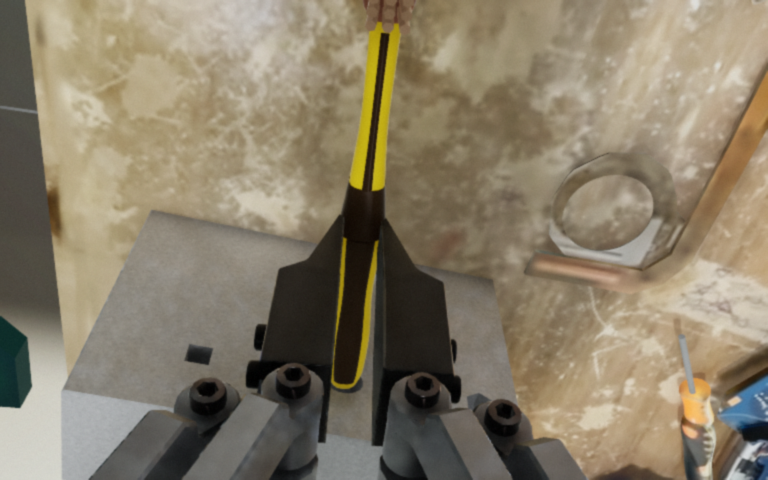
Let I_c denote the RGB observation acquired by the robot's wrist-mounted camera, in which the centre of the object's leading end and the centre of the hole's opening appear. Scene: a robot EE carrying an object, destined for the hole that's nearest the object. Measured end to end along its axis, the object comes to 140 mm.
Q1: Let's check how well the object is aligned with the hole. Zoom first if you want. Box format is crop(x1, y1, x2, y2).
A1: crop(290, 290, 430, 430)
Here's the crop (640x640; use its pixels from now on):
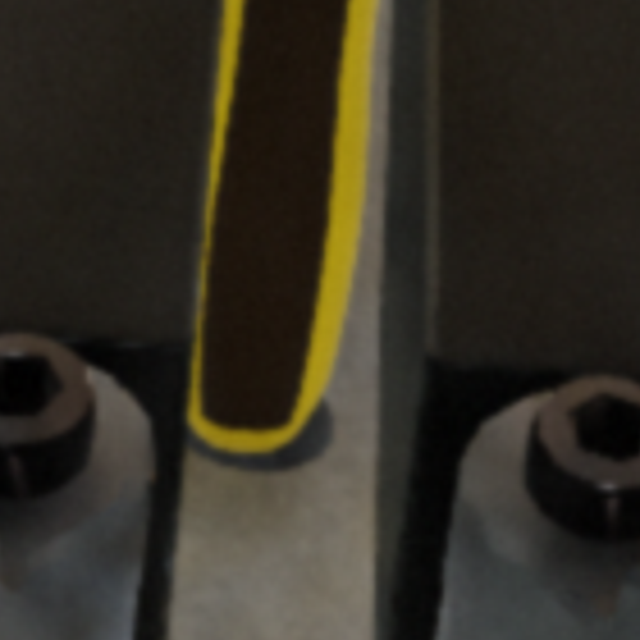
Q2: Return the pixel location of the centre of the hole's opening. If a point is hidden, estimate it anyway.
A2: [246, 413]
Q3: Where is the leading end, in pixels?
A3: [242, 436]
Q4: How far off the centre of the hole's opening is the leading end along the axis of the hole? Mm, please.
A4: 1.3 mm
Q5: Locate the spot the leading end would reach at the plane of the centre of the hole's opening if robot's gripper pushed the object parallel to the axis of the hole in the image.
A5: [237, 449]
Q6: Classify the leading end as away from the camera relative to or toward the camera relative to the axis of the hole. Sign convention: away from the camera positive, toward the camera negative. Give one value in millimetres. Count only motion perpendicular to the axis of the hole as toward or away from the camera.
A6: -3.5
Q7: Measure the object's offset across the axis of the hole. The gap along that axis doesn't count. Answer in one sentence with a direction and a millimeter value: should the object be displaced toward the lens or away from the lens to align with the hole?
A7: It should be displaced 3.5 mm away from the lens.
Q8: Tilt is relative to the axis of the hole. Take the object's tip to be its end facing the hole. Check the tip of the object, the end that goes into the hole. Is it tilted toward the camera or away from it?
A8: Away from it
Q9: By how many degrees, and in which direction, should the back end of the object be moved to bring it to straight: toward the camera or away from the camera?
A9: 9°, away from the camera
